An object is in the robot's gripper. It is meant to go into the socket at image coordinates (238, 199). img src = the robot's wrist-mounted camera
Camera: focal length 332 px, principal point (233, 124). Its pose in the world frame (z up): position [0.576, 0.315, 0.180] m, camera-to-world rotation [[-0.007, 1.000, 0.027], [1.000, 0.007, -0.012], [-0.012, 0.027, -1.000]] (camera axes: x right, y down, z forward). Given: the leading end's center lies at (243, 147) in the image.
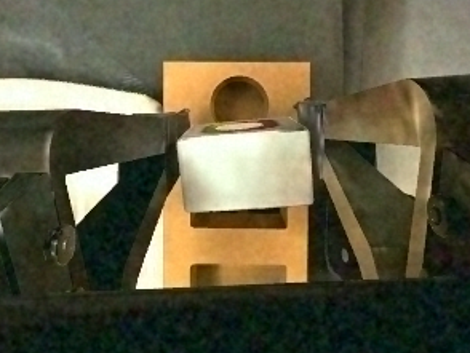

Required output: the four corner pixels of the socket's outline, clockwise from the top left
(190, 170), (287, 171), (287, 229), (190, 228)
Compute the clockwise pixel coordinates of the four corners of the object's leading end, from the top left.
(191, 124), (290, 115), (294, 170), (197, 177)
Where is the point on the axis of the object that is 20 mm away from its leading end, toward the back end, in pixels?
(243, 159)
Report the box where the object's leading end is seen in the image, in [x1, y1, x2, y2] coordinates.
[191, 115, 294, 177]
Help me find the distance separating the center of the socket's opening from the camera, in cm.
14.1 cm
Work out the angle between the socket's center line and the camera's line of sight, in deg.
14
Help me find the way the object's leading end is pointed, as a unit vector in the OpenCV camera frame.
[0.02, -0.13, 0.99]
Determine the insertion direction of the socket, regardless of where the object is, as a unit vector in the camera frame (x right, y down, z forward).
[0.01, -0.03, 1.00]
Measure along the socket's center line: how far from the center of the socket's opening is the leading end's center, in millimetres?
Unclear from nearly end-on: probably 6 to 21 mm. A look from the side would help.
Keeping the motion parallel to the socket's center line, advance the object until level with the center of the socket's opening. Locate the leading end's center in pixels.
(242, 145)
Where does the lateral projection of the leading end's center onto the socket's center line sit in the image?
(238, 206)
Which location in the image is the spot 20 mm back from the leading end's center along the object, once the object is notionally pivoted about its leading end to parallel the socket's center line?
(244, 153)
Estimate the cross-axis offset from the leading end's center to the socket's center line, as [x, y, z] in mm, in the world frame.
[22.7, -1.5, 0.0]
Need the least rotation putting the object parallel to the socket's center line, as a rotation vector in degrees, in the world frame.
[-1, -6, 0]
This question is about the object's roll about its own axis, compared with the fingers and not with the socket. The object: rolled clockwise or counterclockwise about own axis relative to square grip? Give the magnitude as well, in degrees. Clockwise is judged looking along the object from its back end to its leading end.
2° counterclockwise
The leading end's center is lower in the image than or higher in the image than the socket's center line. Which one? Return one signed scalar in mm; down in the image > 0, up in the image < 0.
-23
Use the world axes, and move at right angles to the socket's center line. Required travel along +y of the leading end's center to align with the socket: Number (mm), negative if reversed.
-1
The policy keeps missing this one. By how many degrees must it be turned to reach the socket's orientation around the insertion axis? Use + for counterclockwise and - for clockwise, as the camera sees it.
-5°
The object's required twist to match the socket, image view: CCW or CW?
CW
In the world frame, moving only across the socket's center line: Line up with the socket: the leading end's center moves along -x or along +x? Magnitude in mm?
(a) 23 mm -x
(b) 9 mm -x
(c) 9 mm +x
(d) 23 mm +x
d
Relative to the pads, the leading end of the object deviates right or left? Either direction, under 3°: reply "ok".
ok
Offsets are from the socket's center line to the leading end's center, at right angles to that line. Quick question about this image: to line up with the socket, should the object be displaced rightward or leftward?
It should be displaced leftward.
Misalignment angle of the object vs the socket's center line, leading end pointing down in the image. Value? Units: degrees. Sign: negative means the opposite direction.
-6
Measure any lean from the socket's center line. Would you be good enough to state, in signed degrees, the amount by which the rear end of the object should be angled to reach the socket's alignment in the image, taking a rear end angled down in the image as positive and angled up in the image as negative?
-6°
